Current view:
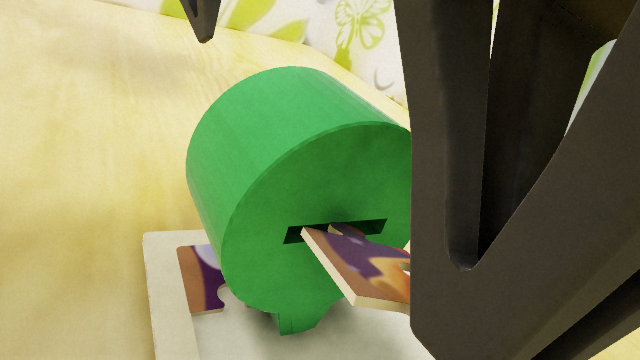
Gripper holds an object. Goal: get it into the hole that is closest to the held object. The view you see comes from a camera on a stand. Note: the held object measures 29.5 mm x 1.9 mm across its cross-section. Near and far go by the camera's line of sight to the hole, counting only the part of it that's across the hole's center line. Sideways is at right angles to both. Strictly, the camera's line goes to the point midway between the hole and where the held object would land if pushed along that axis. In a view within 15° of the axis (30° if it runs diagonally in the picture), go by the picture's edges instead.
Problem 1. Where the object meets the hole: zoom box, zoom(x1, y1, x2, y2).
zoom(160, 80, 440, 360)
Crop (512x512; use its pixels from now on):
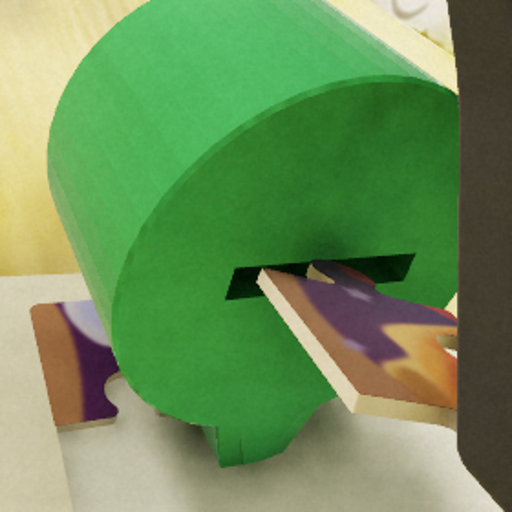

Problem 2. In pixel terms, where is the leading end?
(328, 266)

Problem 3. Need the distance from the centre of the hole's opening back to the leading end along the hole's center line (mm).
1.5 mm

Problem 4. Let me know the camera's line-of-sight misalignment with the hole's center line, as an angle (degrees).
53°

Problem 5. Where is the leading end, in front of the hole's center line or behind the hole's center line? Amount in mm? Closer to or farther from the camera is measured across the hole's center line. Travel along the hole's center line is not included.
In front, 3.3 mm

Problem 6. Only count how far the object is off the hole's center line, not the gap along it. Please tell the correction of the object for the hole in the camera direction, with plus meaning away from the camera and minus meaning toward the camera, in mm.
+3.3 mm

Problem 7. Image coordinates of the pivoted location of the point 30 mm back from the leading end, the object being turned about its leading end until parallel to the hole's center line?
(455, 425)

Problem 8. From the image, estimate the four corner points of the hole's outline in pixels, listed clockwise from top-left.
(234, 268), (416, 252), (403, 280), (224, 300)

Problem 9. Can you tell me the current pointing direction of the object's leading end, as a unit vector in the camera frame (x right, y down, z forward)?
[-0.33, -0.27, 0.90]

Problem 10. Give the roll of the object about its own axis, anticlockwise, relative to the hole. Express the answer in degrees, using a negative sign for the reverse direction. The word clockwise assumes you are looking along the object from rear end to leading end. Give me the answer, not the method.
-11

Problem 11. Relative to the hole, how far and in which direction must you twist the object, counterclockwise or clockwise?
Twist it 11° counterclockwise.

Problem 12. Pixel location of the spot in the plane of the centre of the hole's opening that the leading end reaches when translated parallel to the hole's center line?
(323, 260)

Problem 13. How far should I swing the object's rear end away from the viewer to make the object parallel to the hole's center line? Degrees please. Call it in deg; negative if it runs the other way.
20

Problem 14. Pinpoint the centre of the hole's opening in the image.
(327, 275)

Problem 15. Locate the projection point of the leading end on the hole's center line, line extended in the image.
(332, 281)
